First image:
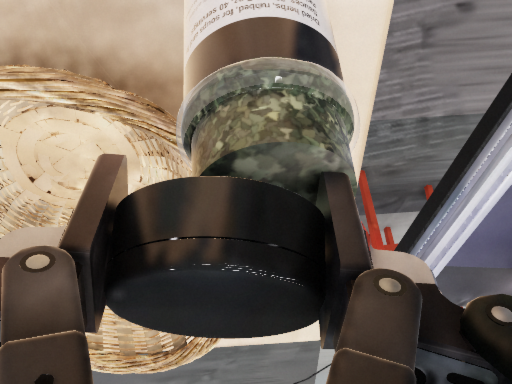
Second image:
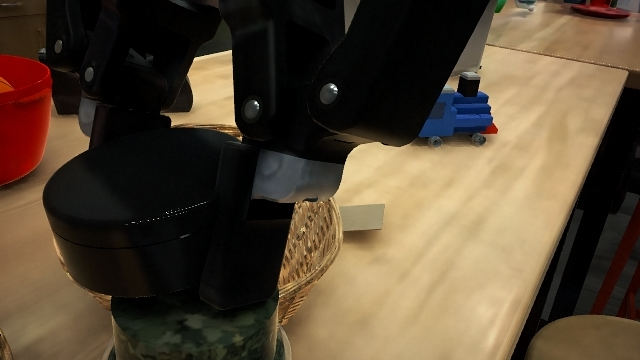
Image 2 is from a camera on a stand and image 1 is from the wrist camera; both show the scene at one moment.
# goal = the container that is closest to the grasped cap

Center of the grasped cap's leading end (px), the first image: (220, 228)
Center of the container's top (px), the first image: (274, 196)
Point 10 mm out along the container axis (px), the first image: (278, 230)
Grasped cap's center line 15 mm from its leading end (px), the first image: (217, 289)
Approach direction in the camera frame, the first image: [-0.07, -0.80, 0.60]
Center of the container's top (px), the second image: (197, 292)
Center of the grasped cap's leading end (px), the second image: (166, 233)
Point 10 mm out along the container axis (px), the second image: (196, 259)
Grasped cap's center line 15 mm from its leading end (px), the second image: (154, 183)
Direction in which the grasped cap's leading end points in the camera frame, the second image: [0.07, 0.87, 0.49]
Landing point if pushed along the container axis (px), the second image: (168, 267)
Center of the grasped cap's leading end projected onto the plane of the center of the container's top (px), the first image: (219, 192)
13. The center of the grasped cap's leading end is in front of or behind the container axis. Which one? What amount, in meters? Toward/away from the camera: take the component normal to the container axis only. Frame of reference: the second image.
Behind, 0.012 m
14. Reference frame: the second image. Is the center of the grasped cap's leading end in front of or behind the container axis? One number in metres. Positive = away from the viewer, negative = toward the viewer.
+0.012
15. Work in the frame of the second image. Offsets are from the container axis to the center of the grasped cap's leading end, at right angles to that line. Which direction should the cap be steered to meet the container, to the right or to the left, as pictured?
It should be steered to the right.
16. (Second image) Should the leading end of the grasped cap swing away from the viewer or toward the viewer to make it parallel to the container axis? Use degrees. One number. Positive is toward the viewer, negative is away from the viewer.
+2
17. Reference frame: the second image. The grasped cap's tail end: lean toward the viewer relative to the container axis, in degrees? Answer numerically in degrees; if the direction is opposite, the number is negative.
+2
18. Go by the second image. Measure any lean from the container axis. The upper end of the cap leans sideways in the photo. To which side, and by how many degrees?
Left, 9°
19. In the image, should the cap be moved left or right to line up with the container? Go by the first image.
Right
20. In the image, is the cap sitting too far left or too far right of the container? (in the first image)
Left
